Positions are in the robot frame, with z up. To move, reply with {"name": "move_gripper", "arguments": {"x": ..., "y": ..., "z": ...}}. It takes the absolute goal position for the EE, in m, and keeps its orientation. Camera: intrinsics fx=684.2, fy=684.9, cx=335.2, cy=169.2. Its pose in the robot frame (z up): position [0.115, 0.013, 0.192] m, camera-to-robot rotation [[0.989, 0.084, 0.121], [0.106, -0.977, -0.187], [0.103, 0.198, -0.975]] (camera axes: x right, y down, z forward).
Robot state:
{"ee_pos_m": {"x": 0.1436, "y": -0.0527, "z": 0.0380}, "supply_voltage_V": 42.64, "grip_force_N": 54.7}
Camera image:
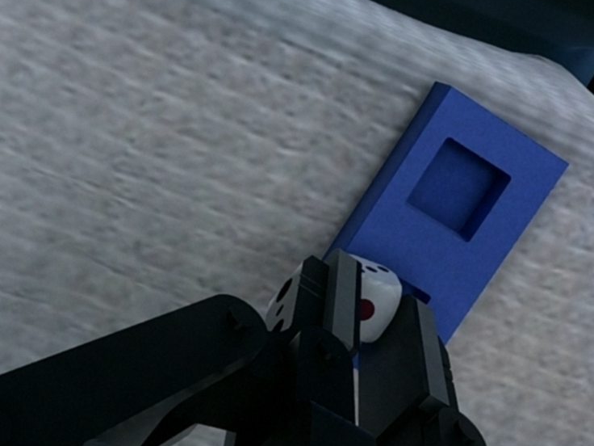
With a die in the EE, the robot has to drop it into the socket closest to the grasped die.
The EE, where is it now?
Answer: {"x": 0.1436, "y": -0.0527, "z": 0.0380}
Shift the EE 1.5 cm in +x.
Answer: {"name": "move_gripper", "arguments": {"x": 0.1586, "y": -0.0527, "z": 0.0380}}
